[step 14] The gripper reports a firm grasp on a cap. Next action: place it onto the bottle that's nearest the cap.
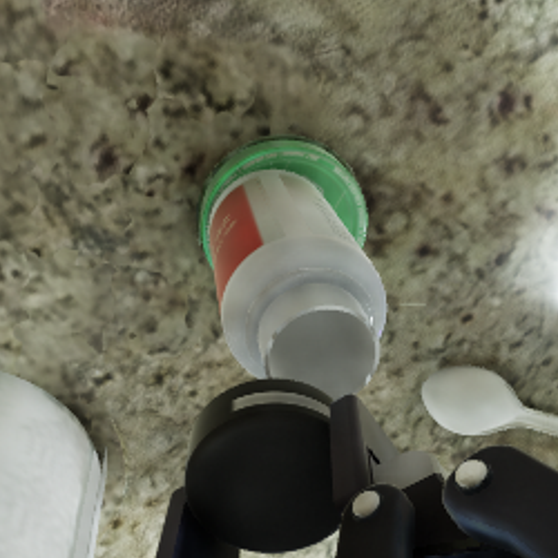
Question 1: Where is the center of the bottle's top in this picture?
(322, 358)
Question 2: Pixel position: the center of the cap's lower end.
(271, 447)
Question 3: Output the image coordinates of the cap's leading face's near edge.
(249, 379)
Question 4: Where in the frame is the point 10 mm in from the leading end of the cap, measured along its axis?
(273, 476)
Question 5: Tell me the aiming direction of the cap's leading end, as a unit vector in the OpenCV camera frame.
[-0.02, -0.38, 0.93]
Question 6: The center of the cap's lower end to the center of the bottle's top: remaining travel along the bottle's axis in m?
0.0207 m
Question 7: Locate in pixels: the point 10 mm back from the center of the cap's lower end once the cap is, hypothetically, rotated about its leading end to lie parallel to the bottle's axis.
(277, 475)
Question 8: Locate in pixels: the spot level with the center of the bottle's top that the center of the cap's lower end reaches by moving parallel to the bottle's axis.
(260, 396)
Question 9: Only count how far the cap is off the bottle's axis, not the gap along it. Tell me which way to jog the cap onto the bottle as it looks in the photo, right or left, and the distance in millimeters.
Right, 18.9 millimeters
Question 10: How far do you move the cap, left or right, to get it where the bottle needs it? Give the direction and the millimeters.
18.9 mm right
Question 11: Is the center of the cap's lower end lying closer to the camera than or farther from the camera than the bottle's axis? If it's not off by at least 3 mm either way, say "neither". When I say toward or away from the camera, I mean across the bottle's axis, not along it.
farther
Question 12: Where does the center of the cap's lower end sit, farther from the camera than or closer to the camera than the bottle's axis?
farther
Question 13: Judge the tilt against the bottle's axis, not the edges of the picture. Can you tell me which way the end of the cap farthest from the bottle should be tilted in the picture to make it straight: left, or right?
Right
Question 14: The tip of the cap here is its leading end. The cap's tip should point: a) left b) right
a
